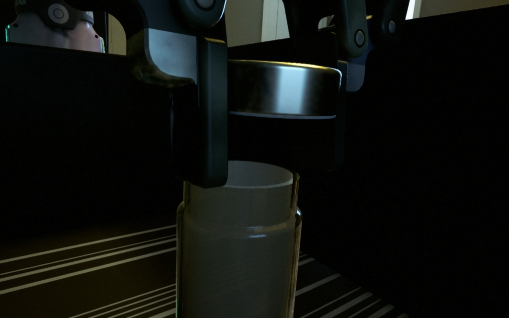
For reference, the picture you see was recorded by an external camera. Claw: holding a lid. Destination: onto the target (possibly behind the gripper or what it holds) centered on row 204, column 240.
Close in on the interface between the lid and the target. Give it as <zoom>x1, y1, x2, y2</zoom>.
<zoom>90, 0, 380, 290</zoom>
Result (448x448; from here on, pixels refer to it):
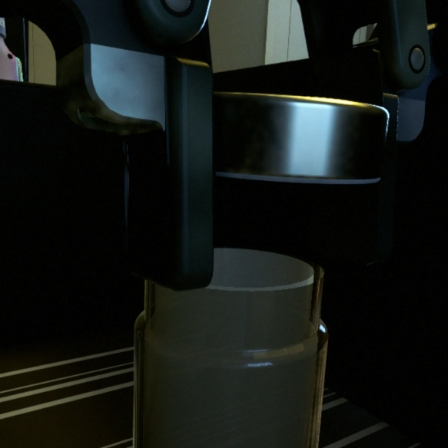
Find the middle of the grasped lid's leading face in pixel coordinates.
[271, 171]
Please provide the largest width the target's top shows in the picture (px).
189 px
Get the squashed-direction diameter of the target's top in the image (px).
66 px
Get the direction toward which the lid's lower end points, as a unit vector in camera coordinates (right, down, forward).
[-0.07, 0.97, 0.22]
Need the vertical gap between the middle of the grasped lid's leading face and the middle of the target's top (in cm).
3.34 cm
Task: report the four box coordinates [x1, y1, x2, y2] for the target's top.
[137, 288, 326, 354]
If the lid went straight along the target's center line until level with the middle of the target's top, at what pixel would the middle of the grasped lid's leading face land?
[261, 324]
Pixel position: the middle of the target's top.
[232, 315]
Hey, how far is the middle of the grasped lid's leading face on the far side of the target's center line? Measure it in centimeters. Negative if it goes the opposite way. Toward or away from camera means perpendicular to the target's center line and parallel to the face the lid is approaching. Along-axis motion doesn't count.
-0.43
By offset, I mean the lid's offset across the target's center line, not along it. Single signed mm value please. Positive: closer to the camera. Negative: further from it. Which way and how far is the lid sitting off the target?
4.3
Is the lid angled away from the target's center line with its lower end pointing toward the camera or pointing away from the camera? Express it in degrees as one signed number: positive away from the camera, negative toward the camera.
1
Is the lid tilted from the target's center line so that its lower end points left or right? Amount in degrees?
0°
